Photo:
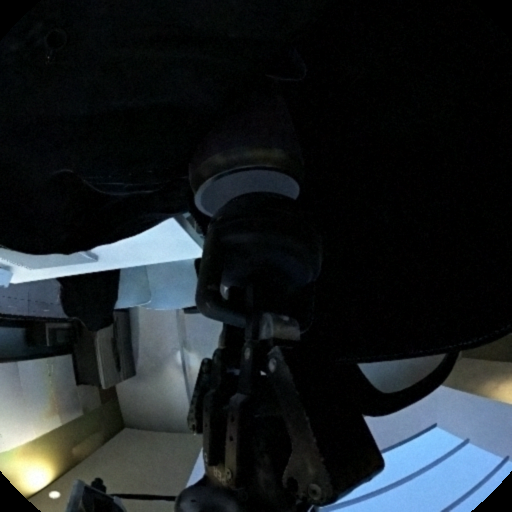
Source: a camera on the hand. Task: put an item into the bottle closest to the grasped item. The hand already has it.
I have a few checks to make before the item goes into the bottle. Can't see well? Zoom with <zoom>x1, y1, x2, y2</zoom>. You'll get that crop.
<zoom>110, 130, 330, 350</zoom>
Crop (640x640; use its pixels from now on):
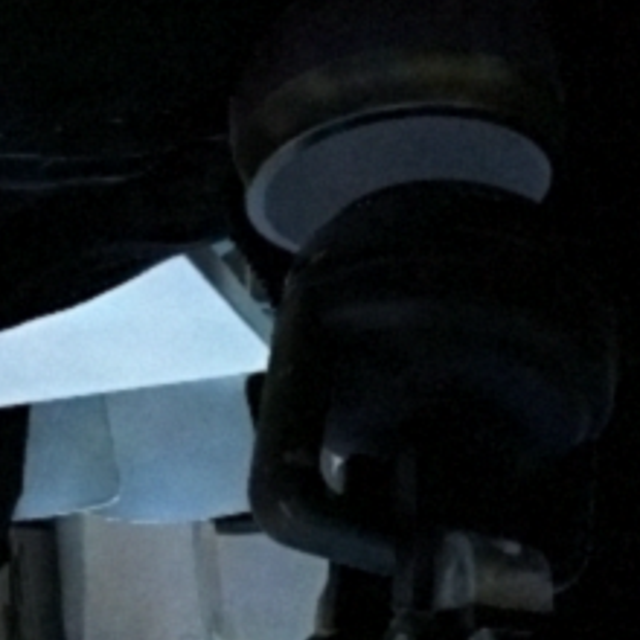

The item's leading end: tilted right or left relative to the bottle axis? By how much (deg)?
Right, 11°

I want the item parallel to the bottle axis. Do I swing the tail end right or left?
Right

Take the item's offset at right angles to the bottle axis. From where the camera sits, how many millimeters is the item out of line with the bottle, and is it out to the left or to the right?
7 mm, to the right

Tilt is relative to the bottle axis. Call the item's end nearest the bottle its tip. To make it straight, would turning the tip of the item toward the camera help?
Yes

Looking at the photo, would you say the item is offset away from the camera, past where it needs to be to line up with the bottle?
Yes

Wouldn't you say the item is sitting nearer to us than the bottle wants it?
No

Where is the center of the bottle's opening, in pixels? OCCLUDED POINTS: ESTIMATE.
(408, 199)

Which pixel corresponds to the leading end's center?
(451, 289)

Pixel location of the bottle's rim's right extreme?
(551, 181)

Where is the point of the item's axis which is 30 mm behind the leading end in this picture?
(440, 395)

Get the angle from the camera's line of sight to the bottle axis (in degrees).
62°

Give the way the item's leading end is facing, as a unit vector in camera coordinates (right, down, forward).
[0.10, -0.83, 0.55]

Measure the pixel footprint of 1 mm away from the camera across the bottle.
1.9

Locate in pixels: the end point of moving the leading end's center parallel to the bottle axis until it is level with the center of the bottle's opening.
(439, 209)

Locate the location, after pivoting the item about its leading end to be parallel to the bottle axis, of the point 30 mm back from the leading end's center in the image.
(469, 411)
